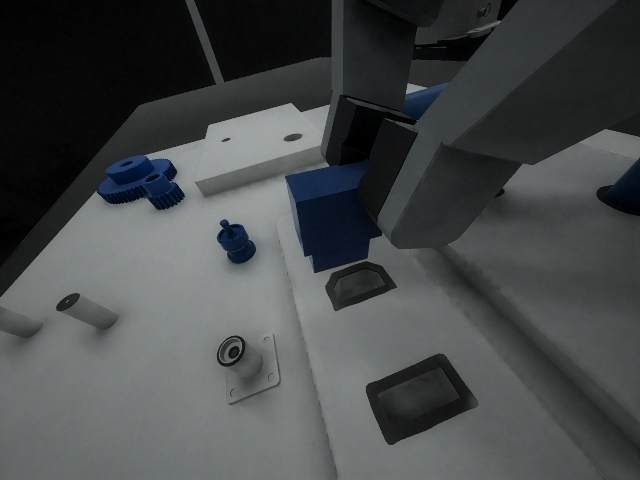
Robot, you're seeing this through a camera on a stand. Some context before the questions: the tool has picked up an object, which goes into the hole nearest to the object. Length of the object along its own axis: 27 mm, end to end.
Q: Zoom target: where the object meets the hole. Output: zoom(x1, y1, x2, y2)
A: zoom(270, 170, 480, 380)
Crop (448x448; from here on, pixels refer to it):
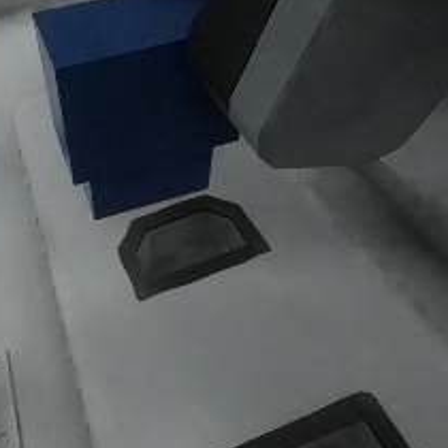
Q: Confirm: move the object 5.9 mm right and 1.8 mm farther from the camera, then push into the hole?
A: Not yet. Tilt the object's top 5° left, pivoting on its lower end. Then make that move, and push it straight in.
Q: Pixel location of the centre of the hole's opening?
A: (186, 239)
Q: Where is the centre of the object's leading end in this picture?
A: (143, 184)
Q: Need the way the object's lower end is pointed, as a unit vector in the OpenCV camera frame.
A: [0.07, 0.72, 0.69]
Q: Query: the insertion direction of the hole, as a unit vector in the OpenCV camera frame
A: [0.16, 0.69, 0.71]
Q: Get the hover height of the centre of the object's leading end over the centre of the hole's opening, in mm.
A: 18.6 mm
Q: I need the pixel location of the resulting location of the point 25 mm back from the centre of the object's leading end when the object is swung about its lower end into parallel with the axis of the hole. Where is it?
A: (119, 37)
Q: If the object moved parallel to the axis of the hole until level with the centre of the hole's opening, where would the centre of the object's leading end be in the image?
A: (154, 251)
